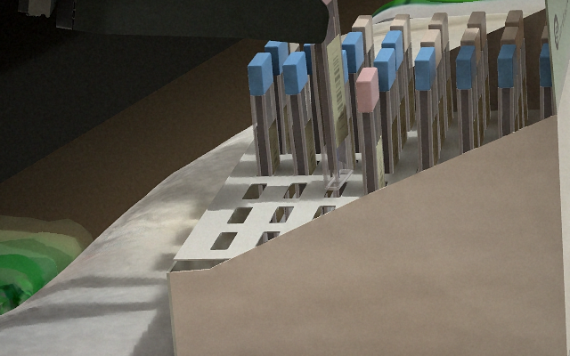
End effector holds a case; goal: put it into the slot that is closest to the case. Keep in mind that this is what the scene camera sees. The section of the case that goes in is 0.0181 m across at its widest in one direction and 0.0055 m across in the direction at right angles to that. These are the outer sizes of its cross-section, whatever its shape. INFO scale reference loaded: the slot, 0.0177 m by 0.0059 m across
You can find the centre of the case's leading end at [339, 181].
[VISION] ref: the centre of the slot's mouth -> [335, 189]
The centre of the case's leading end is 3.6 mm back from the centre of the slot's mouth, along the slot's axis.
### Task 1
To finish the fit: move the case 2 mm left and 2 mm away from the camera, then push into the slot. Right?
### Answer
Not yet. Swing the case's upper end 3° away from the camera, pivoting on its lower end. Roll it 8° counterclockwise, as seen from its upper end. Then make that move, and slide it straight in.
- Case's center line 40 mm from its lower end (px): [328, 68]
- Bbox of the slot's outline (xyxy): [324, 182, 347, 197]
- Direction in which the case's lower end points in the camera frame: [0.10, 0.94, 0.34]
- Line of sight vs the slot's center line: 73°
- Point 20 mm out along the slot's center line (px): [331, 133]
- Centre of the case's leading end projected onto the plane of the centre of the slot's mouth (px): [340, 191]
